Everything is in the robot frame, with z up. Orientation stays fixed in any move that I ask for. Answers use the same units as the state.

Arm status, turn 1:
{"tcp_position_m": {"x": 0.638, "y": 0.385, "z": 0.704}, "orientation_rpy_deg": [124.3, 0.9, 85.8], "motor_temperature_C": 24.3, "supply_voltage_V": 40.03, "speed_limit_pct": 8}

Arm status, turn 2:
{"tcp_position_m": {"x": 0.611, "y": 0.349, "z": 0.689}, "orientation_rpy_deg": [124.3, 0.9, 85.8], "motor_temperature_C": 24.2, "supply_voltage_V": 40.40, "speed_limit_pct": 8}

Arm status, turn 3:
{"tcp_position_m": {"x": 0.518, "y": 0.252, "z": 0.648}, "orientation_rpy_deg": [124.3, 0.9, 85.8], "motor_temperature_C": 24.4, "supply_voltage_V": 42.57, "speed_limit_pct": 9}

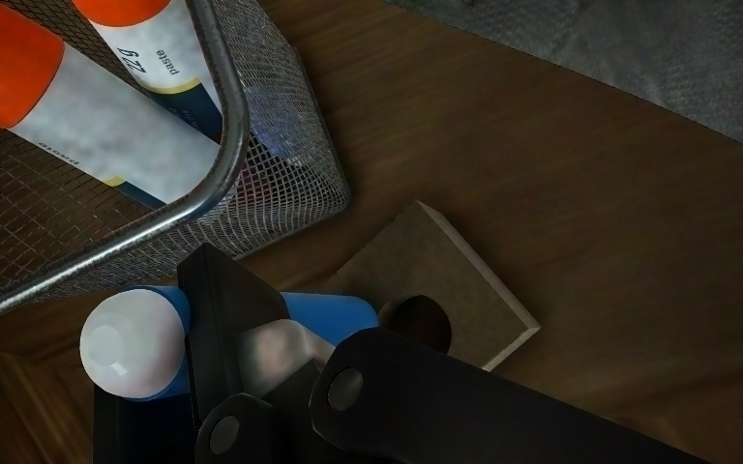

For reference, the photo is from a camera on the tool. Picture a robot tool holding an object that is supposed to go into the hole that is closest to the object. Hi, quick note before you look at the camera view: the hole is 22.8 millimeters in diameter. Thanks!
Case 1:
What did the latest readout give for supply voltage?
42.57 V
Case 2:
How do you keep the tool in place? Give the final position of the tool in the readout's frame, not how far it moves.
{"x": 0.518, "y": 0.252, "z": 0.648}
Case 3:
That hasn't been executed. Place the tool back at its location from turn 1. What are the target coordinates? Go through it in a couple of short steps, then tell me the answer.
Now at {"x": 0.518, "y": 0.252, "z": 0.648}
Move by {"x": 0.120, "y": 0.133, "z": 0.056}
x: 0.518 + 0.120 = 0.638
y: 0.252 + 0.133 = 0.385
z: 0.648 + 0.056 = 0.704
Final answer: {"x": 0.638, "y": 0.385, "z": 0.704}
